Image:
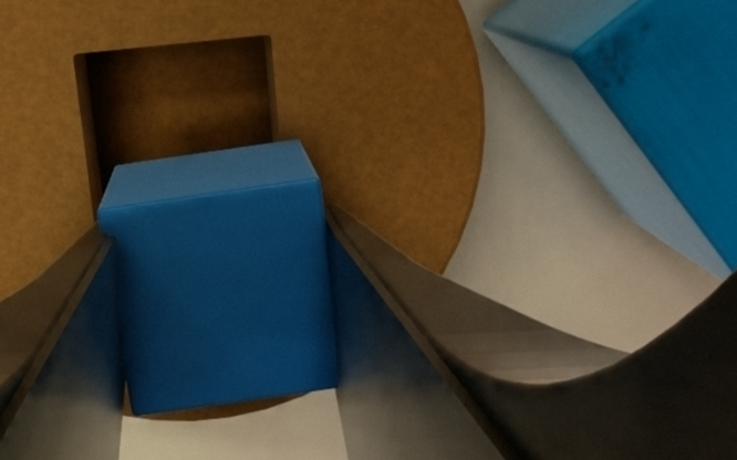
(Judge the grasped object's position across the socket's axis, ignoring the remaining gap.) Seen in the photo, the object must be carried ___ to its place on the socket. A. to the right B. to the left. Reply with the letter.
B
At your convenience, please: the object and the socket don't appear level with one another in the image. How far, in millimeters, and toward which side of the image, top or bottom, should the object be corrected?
Toward the top, 16.1 mm
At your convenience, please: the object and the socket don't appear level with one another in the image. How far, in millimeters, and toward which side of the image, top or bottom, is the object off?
Toward the bottom, 16.1 mm
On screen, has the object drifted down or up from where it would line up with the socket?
Down
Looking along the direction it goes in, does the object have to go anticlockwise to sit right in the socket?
No
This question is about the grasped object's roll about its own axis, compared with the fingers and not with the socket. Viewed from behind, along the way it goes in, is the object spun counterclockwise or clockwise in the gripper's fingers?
counterclockwise
